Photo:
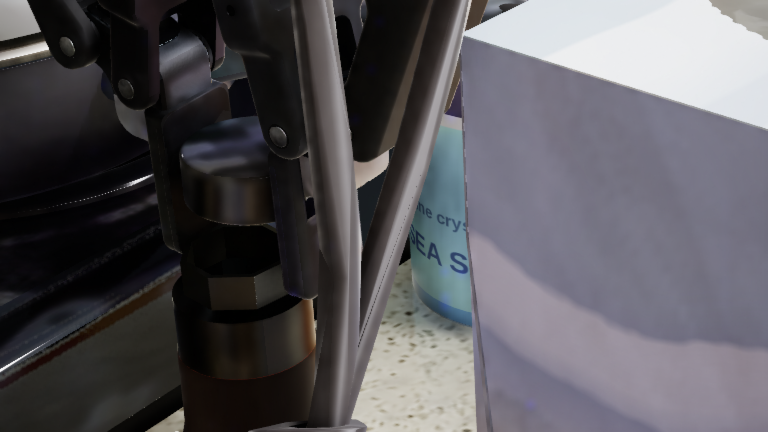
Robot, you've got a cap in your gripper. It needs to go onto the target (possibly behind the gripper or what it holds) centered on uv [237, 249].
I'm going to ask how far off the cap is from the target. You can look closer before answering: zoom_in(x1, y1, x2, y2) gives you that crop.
zoom_in(90, 90, 380, 380)
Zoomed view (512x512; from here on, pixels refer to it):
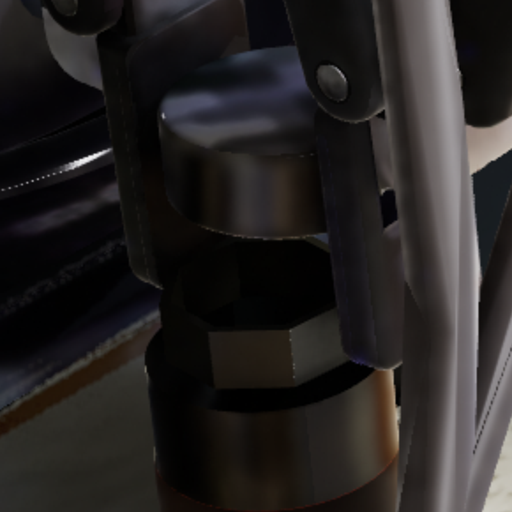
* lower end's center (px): [291, 182]
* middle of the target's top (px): [260, 282]
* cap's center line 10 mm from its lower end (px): [285, 113]
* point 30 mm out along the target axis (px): [237, 76]
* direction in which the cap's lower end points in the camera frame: [0.05, 0.88, 0.47]
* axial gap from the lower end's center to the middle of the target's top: 13.5 mm
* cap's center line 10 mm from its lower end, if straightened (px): [284, 114]
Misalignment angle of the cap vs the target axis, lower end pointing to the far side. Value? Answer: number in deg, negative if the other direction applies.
-0.6
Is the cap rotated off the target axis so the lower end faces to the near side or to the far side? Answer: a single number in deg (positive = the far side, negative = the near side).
-0.6
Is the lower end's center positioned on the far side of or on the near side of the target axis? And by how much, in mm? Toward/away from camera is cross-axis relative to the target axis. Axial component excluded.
far side, 1.2 mm
